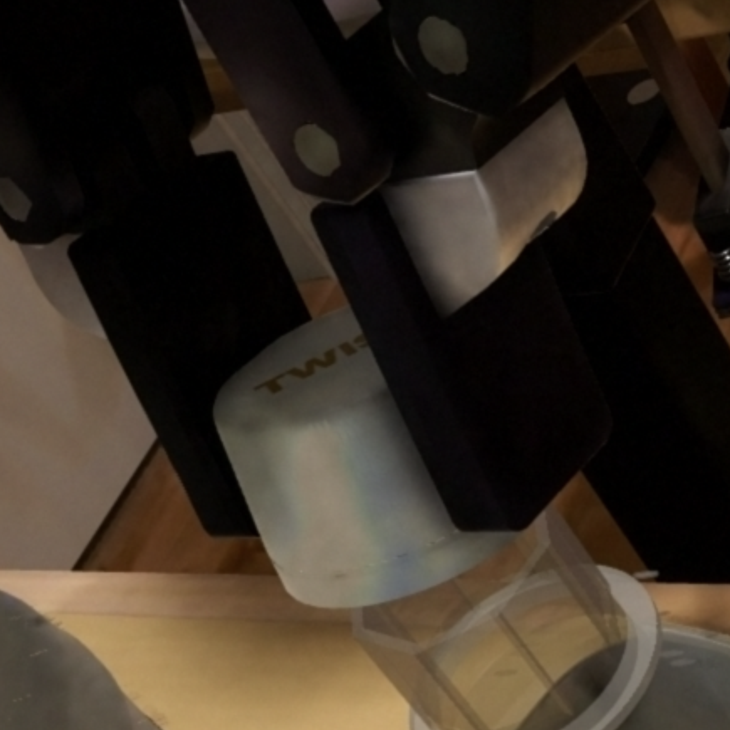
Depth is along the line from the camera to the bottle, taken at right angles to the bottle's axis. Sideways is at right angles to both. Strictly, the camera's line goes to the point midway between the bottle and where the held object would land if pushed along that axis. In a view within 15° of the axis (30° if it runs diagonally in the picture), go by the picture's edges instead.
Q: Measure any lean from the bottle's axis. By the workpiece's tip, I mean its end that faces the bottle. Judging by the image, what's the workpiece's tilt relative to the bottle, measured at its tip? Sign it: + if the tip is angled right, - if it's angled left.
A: -12°
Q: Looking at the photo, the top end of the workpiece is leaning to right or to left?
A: right
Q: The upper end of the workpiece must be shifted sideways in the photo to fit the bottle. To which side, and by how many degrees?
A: Left, 12°
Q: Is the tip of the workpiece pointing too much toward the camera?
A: Yes
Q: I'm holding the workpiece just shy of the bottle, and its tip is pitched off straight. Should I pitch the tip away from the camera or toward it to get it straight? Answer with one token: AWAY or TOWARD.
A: AWAY
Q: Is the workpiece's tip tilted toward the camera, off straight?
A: Yes.
